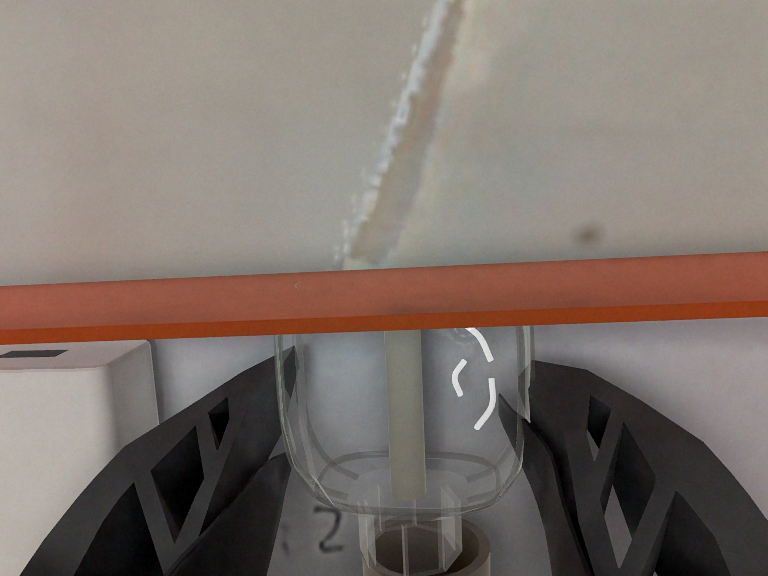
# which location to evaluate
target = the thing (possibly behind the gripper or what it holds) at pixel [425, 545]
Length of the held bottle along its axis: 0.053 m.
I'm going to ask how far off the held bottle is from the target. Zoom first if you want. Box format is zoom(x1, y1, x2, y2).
zoom(230, 176, 630, 576)
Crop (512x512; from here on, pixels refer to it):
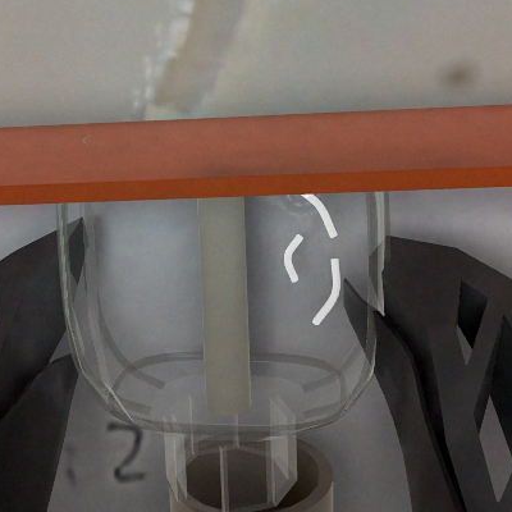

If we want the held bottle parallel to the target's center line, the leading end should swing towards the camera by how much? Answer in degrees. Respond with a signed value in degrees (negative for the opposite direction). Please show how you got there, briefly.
Leading end at [231, 477]
30 mm back along its center line: [223, 288]
If it were straight, that would be at [223, 289]
The difference has a component of 0.6 px farther from the camera
At about 2.33 px/mm, that's 0.6 / 2.33 = 0.3 mm
Its rear end leans asin(0.3 / 30) = 1° that way, so its leading end points closer to the camera
So: -1

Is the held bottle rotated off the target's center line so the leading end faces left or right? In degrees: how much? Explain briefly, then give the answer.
Leading end at [231, 477]
30 mm back along its center line: [223, 288]
If it were straight, that would be at [223, 289]
The difference has a component of 0.6 px right
At about 6.85 px/mm, that's 0.6 / 6.85 = 0.1 mm
Its rear end leans asin(0.1 / 30) = 0° that way
So: 0 deg

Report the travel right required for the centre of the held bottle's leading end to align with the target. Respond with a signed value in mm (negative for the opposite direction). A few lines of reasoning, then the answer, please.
Leading end at [231, 477], target at [249, 472]
Gap along the axis ≈ 0.2 mm
Pushed straight in, it lands at [231, 478]
Its miss has a component of 18.9 px left
Scale that way ≈ 6.55 px/mm
Offset = 18.9 / 6.55 = 2.9 mm
So: 2.9

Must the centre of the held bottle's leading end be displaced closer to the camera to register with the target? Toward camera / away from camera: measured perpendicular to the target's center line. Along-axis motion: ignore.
no

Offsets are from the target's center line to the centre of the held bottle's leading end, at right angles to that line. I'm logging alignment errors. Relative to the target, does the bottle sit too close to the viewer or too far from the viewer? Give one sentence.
It sits too close to the viewer.

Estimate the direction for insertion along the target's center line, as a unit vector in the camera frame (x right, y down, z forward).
[0.05, 0.98, 0.17]

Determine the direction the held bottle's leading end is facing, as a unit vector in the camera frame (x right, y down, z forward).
[0.04, 0.99, 0.16]
